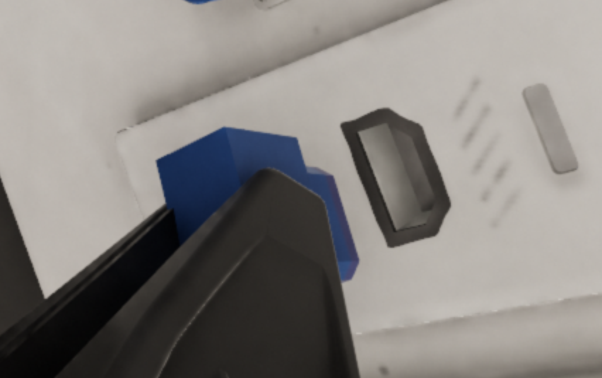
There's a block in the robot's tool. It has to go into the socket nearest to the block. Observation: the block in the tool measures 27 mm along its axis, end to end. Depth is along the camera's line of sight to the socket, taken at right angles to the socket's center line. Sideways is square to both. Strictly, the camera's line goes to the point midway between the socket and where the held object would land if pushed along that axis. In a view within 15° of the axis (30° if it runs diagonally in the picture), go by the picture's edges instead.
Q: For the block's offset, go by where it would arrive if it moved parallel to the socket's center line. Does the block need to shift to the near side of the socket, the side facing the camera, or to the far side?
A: far

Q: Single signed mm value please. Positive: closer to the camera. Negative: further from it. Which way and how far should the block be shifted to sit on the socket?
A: -4
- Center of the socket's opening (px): (398, 175)
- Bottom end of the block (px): (323, 226)
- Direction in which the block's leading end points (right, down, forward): [0.62, 0.14, 0.77]
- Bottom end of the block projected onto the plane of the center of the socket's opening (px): (418, 167)
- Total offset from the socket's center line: 4 mm
